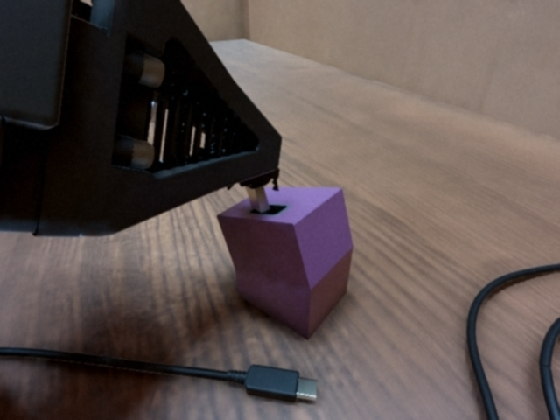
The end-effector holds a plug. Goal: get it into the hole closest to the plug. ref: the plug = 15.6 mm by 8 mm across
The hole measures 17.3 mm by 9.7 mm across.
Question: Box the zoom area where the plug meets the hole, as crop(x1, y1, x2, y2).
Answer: crop(210, 170, 310, 270)
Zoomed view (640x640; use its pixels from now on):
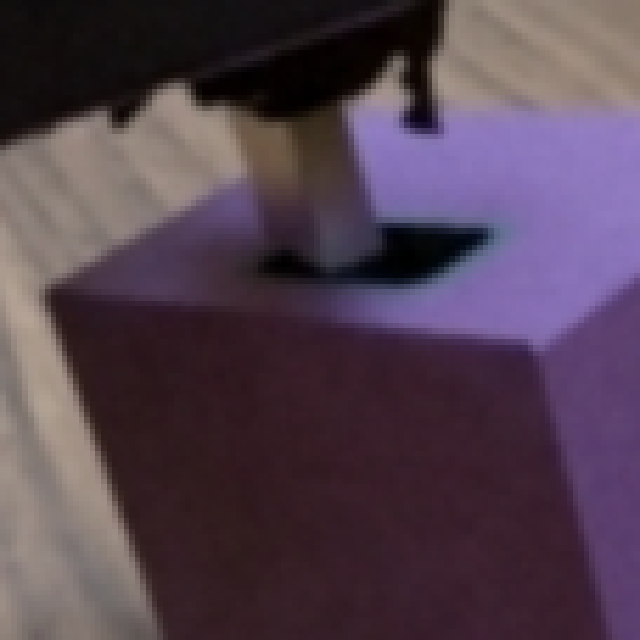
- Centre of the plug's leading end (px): [324, 242]
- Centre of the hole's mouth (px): [373, 251]
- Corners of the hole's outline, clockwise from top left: [243, 272], [333, 218], [507, 229], [418, 288]
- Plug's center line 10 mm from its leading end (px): [285, 112]
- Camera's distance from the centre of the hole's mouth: 14.6 cm
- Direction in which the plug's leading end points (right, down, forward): [0.25, 0.91, 0.34]
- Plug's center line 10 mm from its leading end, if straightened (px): [285, 112]
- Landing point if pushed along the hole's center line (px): [329, 260]
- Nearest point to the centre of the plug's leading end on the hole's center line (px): [368, 233]

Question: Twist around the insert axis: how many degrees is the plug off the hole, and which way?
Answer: 22.5°, clockwise

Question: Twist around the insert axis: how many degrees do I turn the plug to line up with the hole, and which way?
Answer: 22.5°, counterclockwise

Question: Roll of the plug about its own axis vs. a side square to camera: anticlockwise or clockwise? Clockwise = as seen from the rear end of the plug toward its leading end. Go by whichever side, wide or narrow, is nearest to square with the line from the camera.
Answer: Anticlockwise
